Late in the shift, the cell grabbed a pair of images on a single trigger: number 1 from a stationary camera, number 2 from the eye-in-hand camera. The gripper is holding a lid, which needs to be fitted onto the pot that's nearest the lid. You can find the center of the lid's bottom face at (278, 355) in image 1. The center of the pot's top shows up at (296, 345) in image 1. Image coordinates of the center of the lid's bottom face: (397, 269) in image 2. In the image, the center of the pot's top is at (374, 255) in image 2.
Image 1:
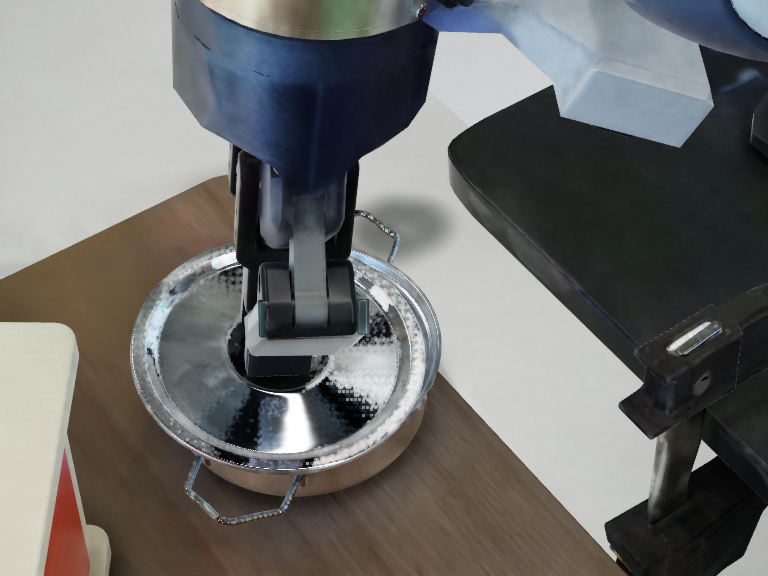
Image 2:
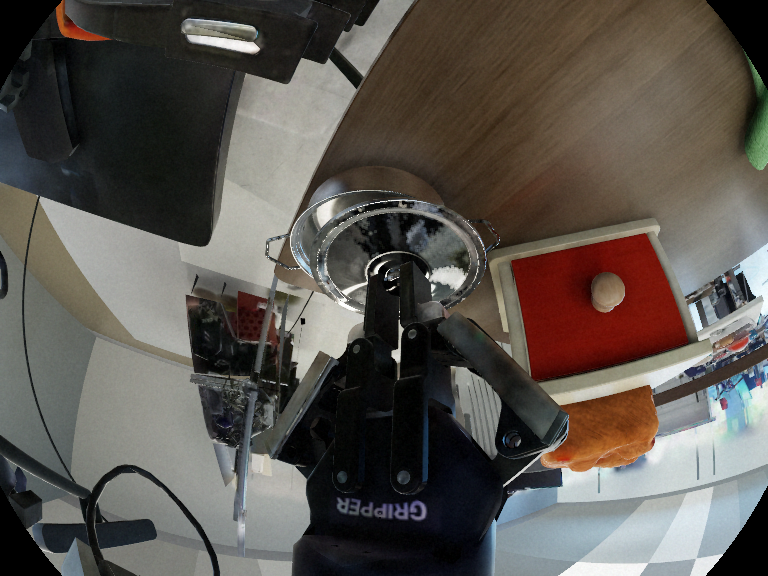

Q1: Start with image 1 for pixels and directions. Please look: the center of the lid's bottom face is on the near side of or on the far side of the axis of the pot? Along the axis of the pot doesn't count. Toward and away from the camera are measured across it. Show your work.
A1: Image 1: leading end at (278, 355), pot at (296, 345)
Image 2: leading end at (397, 269), pot at (374, 255)
Let g be the gap along the axis, d the offset away from image 1's camera, and s the offset to the right in image 1
s ≈ -6.3 mm
In image 1 it looks -2.6 mm out along the axis: 0.66 g + 0.75 d = -2.6
In image 2 it looks 13.5 mm across the axis (right is positive): -0.81 d - 0.59 s = 13.5
Solving: g = 9.8 mm, d = -12.1 mm
Answer: near side

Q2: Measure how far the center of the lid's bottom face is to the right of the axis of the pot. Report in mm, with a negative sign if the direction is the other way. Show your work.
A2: Leading end at (278, 355), pot at (296, 345)
Gap along the axis ≈ 9.9 mm
Pushed straight on, it lands at (280, 374)
Its miss has a component of 18.7 px left
Scale that way ≈ 2.96 px/mm
Offset = 18.7 / 2.96 = 6.3 mm
Answer: -6.3

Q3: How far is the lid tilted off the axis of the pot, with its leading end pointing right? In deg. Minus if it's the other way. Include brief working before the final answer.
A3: Leading end at (278, 355)
10 mm back along its center line: (279, 336)
If it were straight, that would be at (276, 335)
The difference has a component of 3.1 px right
At about 3.04 px/mm, that's 3.1 / 3.04 = 1.0 mm
Its rear end leans asin(1.0 / 10) = 6° that way, so its leading end points left
Answer: -6

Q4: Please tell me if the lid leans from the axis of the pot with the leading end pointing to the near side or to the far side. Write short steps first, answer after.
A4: Leading end at (278, 355)
10 mm back along its center line: (279, 336)
If it were straight, that would be at (276, 335)
The difference has a component of 1.6 px to the near side
At about 2.27 px/mm, that's 1.6 / 2.27 = 0.7 mm
Its rear end leans asin(0.7 / 10) = 4° that way, so its leading end points to the far side
Answer: far side
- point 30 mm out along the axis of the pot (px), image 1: (291, 285)
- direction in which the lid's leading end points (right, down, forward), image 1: [-0.08, 0.63, 0.77]
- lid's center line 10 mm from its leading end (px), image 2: (397, 283)
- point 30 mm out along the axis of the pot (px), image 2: (371, 301)
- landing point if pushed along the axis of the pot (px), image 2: (398, 255)
